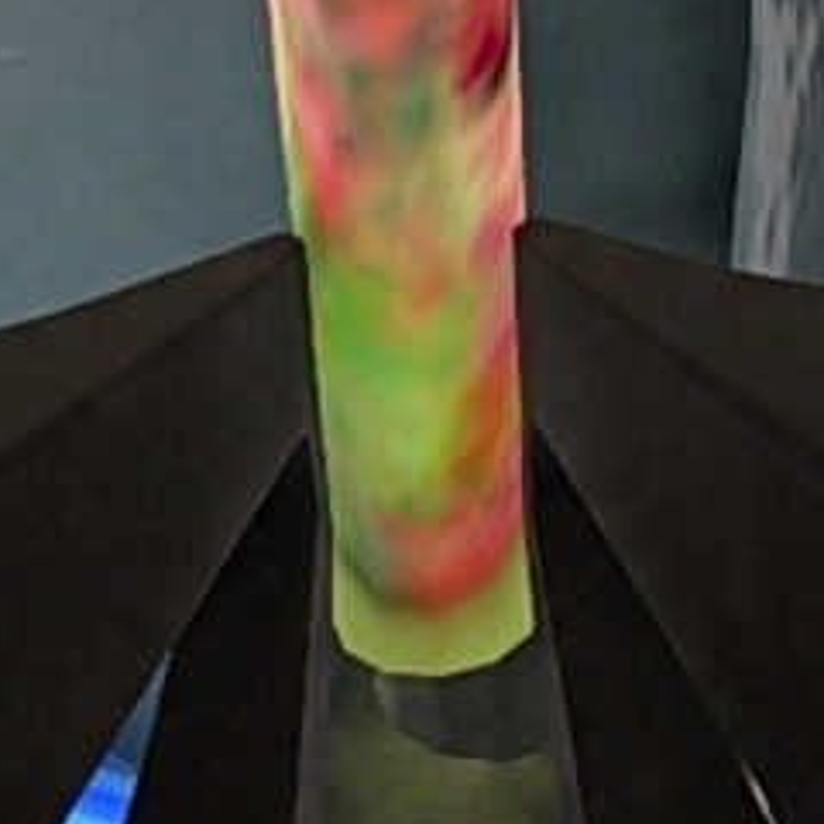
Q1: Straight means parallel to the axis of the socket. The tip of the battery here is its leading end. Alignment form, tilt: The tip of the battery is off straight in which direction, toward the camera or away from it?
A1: The tip is off straight by 3° toward the camera.
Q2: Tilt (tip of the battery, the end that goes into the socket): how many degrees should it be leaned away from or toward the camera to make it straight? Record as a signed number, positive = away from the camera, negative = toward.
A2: 3°
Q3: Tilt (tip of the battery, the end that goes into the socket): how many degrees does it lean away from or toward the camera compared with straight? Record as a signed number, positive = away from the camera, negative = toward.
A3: -3°
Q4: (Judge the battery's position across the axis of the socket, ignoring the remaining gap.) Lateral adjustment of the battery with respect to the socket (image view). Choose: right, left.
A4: Right
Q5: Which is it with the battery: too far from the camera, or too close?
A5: Too far from the camera, 1.6 mm.
